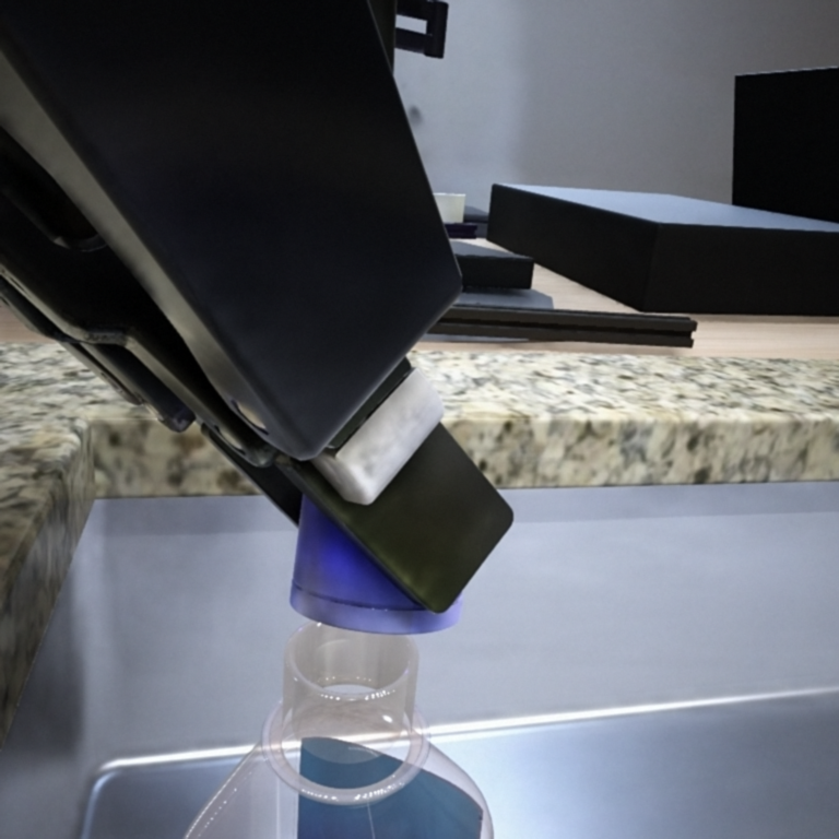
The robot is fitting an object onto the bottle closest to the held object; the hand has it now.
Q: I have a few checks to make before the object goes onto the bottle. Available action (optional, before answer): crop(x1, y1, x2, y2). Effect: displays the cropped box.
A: crop(230, 470, 520, 760)
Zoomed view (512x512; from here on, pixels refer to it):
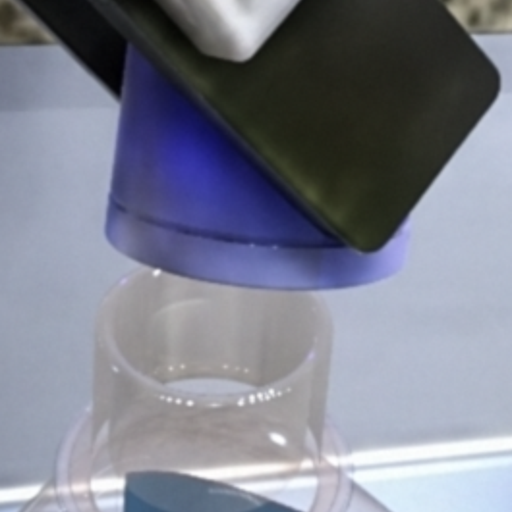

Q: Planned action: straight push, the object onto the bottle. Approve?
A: No. Swing the object's top 2° left and 20° towards the camera, pivoting on its bottom. Move the object 4 mm left and 2 mm away from the camera. Then push it straight on.

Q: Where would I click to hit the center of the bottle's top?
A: [214, 322]

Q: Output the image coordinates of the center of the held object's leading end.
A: [256, 244]

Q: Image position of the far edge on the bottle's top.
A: [221, 250]

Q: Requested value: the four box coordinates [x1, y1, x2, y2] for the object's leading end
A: [104, 205, 406, 292]

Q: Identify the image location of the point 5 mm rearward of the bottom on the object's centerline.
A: [261, 195]

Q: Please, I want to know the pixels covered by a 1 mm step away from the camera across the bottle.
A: 6.2

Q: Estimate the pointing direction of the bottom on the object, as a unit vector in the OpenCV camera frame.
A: [-0.11, 0.99, 0.01]

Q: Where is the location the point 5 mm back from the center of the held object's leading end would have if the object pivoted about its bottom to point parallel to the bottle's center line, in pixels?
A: [259, 202]

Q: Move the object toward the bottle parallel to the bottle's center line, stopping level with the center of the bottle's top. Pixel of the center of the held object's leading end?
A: [249, 336]

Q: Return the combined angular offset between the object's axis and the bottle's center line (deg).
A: 20
